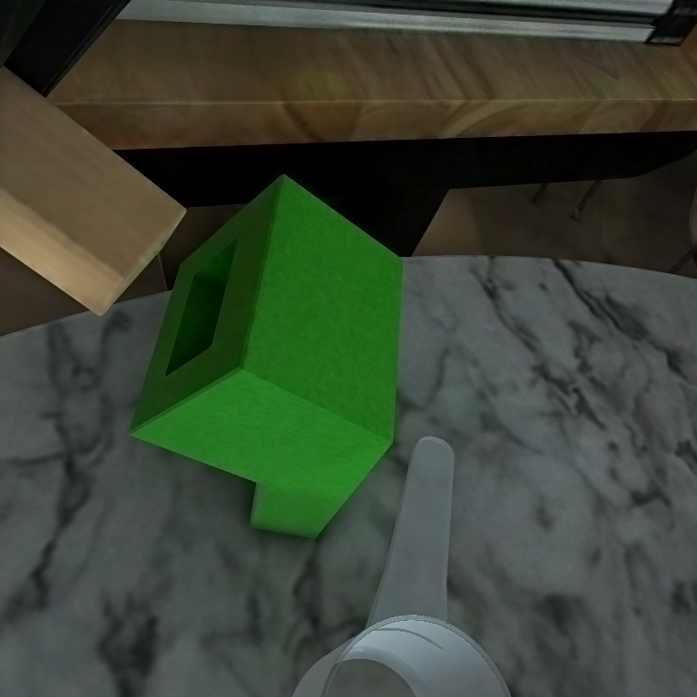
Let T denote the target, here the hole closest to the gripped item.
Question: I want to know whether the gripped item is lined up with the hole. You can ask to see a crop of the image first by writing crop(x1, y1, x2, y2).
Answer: crop(0, 10, 420, 430)
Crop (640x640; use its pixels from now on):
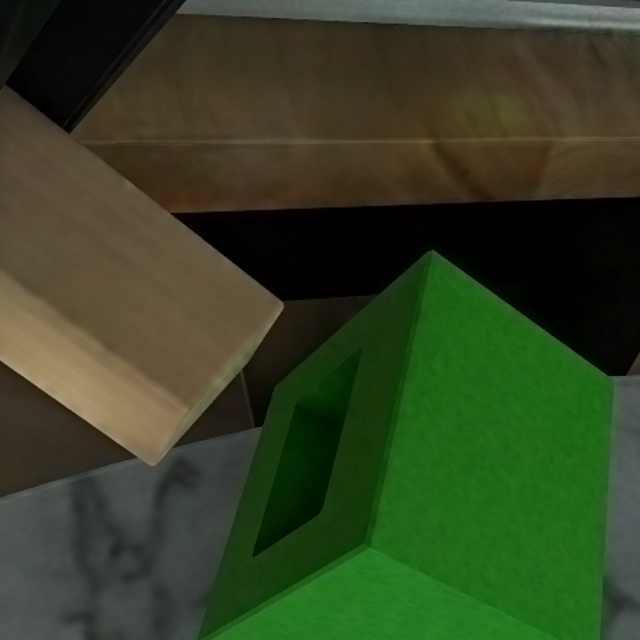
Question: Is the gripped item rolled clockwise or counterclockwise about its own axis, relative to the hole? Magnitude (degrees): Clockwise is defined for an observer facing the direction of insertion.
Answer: counterclockwise, 1°
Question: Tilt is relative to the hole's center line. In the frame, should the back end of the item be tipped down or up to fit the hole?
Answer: down
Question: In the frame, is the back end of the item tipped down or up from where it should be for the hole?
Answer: up
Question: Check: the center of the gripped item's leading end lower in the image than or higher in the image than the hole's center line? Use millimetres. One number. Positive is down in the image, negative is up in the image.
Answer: -2.5
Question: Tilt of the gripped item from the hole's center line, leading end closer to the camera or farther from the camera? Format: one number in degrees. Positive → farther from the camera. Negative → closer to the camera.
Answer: -17
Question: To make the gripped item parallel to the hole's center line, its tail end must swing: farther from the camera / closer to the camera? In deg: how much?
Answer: closer, 17°
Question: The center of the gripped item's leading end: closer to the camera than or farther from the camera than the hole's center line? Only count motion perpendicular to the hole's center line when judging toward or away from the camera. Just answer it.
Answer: closer
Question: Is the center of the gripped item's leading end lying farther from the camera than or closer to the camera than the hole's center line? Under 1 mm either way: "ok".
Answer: closer
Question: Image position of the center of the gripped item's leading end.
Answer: [221, 384]
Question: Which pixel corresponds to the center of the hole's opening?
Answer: [307, 450]
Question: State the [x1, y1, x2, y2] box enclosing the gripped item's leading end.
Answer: [152, 302, 287, 470]
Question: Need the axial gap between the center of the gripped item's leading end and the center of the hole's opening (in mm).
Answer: 15.9 mm
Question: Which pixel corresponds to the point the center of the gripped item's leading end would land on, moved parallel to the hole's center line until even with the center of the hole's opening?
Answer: [322, 439]
